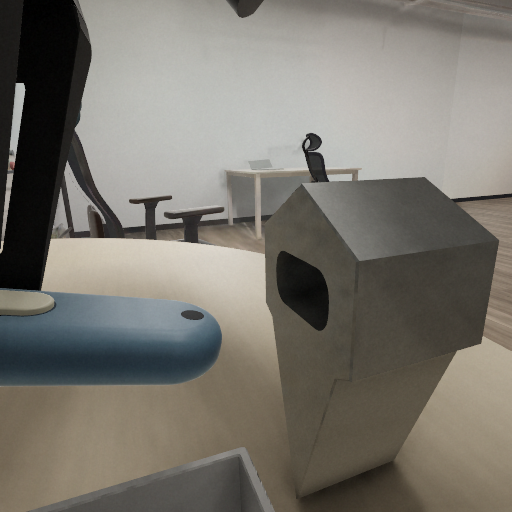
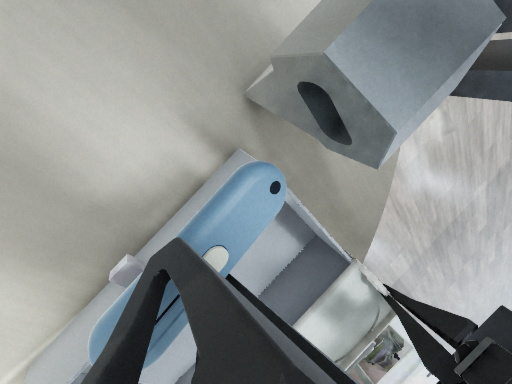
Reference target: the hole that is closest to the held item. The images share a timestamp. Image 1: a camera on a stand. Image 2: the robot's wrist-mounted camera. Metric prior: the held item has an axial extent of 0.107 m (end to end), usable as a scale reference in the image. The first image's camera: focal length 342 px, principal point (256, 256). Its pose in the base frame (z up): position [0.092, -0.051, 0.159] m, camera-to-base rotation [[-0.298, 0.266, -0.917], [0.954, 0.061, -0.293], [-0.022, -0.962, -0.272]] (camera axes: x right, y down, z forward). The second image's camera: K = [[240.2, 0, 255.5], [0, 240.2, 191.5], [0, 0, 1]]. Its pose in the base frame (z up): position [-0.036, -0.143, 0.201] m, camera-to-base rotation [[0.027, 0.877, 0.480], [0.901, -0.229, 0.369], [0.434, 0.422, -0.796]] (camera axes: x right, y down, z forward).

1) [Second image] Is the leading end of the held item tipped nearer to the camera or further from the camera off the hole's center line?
further
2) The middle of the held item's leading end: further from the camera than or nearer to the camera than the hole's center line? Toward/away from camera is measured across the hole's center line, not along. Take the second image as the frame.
further
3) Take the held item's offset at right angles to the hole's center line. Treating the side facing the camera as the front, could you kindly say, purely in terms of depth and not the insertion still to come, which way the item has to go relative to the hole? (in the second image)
Toward the front
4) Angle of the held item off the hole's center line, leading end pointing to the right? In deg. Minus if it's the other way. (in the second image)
-2.3
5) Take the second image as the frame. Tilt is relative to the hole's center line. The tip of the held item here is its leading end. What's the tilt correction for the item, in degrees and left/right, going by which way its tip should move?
2.3° right
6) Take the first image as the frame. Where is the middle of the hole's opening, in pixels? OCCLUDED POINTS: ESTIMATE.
(298, 287)
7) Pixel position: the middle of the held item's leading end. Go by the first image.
(220, 339)
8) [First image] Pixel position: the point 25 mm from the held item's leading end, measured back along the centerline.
(128, 336)
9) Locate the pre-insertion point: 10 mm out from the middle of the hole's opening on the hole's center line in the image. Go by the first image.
(271, 292)
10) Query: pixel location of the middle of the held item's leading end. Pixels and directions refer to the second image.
(277, 169)
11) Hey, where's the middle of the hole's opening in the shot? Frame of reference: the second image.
(325, 115)
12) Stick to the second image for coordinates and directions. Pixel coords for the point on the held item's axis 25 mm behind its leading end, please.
(243, 209)
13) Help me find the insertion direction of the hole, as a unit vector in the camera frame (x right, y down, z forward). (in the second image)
[0.69, -0.73, -0.01]
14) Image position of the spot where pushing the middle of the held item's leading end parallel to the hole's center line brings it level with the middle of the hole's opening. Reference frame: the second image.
(319, 124)
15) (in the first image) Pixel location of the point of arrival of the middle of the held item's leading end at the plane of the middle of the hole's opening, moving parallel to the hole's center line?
(310, 321)
